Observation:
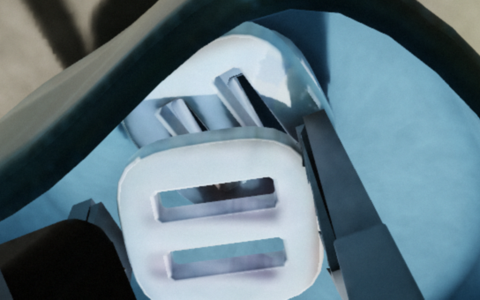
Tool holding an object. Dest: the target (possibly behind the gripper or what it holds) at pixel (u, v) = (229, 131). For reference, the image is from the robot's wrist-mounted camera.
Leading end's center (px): (222, 215)
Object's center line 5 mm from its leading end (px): (221, 227)
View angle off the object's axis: 29°
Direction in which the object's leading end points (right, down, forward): [0.01, -0.29, 0.96]
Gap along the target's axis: 5.8 mm
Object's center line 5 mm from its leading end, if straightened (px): (220, 232)
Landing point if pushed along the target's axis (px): (224, 196)
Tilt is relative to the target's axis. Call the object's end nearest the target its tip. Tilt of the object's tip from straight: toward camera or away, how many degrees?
Away, 14°
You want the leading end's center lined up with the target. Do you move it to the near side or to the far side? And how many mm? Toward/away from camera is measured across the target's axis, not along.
17.1 mm to the near side
